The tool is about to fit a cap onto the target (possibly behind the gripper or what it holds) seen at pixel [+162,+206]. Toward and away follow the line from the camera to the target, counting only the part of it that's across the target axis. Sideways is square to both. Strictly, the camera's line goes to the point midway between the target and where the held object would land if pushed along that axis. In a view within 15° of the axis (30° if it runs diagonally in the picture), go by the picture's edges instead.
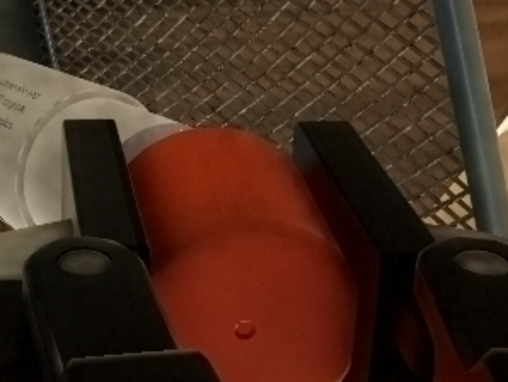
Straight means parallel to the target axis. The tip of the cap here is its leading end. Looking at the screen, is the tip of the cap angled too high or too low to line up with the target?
Too high
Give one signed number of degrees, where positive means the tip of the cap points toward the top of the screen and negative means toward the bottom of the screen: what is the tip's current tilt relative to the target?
21
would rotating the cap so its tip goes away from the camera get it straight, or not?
no
